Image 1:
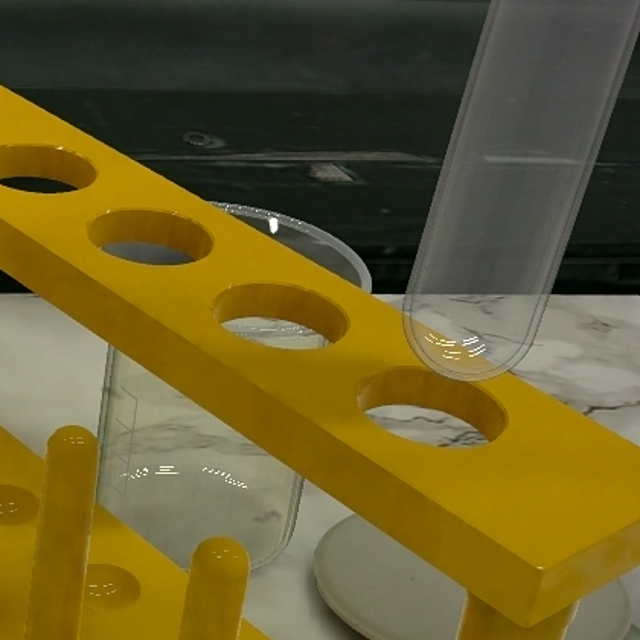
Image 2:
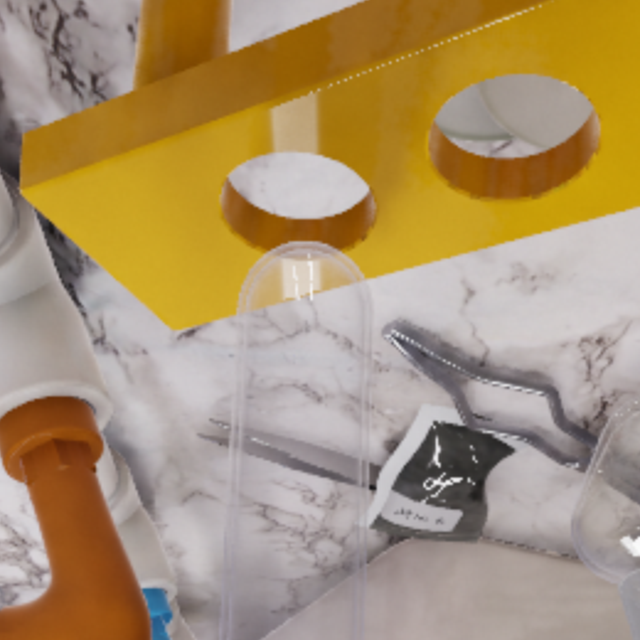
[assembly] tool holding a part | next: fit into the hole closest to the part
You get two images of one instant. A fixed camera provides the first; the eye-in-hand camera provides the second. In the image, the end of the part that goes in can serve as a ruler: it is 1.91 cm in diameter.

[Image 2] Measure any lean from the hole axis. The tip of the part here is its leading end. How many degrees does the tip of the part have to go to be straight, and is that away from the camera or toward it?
4°, away from the camera
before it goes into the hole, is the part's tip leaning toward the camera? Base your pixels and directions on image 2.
yes
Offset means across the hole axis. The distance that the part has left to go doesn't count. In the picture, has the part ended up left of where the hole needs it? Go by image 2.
No
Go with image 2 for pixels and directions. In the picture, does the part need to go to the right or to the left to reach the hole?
It needs to go to the left.
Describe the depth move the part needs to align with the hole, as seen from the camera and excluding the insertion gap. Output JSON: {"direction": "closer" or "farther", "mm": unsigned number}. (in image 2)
{"direction": "closer", "mm": 2.9}
